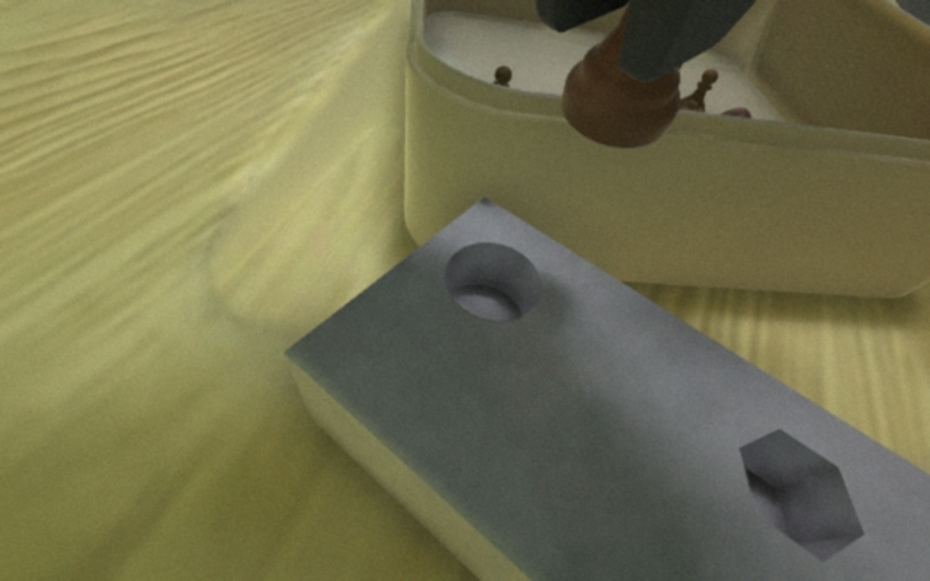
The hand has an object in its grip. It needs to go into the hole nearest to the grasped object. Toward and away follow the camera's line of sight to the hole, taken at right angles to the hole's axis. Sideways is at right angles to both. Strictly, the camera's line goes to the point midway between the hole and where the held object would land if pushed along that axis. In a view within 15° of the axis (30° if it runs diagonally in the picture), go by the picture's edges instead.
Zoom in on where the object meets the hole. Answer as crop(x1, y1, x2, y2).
crop(310, 0, 750, 440)
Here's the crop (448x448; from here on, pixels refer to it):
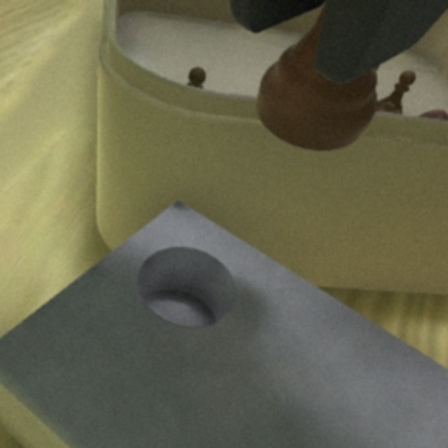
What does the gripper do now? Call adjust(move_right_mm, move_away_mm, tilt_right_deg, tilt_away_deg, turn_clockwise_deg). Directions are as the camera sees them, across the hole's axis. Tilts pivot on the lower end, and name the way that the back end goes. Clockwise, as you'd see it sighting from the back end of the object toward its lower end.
adjust(-8.7, -7.6, 2, 8, 0)
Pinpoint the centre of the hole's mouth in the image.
(187, 283)
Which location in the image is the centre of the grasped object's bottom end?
(309, 114)
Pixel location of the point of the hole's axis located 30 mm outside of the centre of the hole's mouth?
(228, 151)
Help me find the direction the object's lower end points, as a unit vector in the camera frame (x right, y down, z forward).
[-0.06, 0.51, 0.86]
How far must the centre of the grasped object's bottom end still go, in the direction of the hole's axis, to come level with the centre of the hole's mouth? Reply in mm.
34.6 mm
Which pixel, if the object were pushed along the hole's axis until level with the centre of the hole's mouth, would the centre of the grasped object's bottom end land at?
(238, 272)
